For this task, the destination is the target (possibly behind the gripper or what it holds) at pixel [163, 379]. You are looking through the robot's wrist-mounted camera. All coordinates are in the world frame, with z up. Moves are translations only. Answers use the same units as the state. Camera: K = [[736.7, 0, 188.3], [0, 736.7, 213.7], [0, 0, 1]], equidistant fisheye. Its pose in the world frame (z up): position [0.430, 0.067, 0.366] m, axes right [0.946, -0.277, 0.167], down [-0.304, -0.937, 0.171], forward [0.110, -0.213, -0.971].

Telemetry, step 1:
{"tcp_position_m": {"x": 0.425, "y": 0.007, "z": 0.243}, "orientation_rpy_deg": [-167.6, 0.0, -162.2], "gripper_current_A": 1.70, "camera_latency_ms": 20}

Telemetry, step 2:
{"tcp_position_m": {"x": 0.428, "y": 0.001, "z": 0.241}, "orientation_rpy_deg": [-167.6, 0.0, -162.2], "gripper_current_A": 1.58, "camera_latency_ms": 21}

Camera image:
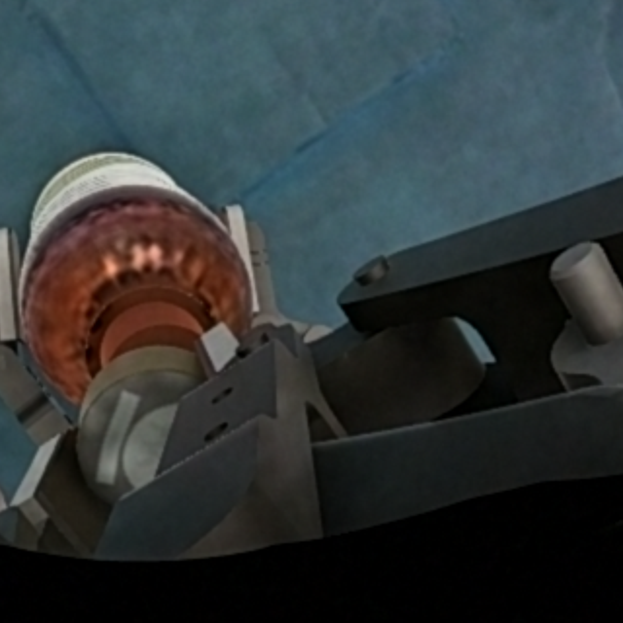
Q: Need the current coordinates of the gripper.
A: {"x": 0.428, "y": 0.001, "z": 0.241}
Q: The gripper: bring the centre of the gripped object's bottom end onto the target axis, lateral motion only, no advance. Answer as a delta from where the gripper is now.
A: {"x": 0.004, "y": 0.002, "z": 0.000}
